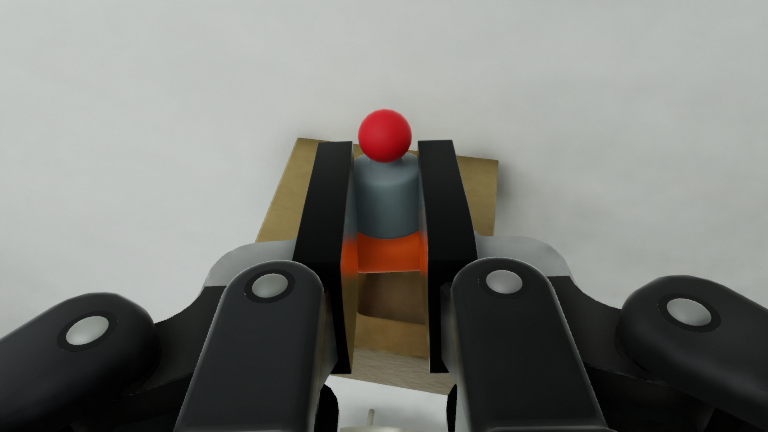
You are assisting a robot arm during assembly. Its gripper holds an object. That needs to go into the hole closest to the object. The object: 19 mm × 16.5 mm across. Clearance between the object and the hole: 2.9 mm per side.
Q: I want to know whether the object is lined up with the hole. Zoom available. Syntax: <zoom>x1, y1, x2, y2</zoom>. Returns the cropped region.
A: <zoom>170, 60, 530, 420</zoom>
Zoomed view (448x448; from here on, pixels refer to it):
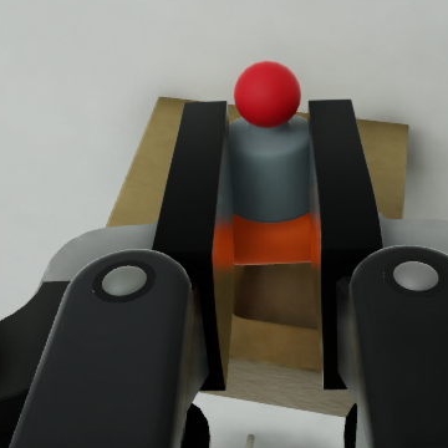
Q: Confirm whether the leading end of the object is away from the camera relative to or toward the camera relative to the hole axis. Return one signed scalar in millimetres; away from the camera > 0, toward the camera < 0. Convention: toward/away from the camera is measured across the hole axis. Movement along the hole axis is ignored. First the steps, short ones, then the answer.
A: Leading end at (272, 235), hole at (292, 266)
Gap along the axis ≈ 15.1 mm
Pushed straight in, it lands at (273, 280)
Its miss has a component of 14.0 px toward the camera
Scale that way ≈ 4.55 px/mm
Offset = 14.0 / 4.55 = 3.1 mm
So: -3.1
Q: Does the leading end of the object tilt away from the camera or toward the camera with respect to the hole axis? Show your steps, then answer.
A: Leading end at (272, 235)
30 mm back along its center line: (265, 69)
If it were straight, that would be at (269, 108)
The difference has a component of 47.6 px away from the camera
At about 4.97 px/mm, that's 47.6 / 4.97 = 9.6 mm
Its rear end leans asin(9.6 / 30) = 19° that way, so its leading end points toward the camera
So: Toward
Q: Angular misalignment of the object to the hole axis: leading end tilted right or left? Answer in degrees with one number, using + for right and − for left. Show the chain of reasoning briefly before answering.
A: Leading end at (272, 235)
30 mm back along its center line: (265, 69)
If it were straight, that would be at (269, 108)
The difference has a component of 5.7 px left
At about 7.23 px/mm, that's 5.7 / 7.23 = 0.8 mm
Its rear end leans asin(0.8 / 30) = 2° that way, so its leading end points right
So: 2
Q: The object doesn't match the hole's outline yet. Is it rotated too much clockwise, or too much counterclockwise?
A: It's rotated too much counterclockwise.
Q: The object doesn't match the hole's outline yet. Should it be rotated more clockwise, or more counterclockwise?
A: It should be rotated more clockwise.
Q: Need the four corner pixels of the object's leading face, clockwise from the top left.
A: (229, 207), (313, 203), (322, 267), (225, 272)
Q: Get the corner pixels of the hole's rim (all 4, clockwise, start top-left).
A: (248, 207), (357, 221), (344, 334), (221, 315)
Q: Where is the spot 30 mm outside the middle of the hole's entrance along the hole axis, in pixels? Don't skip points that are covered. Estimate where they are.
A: (295, 164)
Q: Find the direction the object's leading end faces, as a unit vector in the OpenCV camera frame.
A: [0.04, 0.83, 0.55]
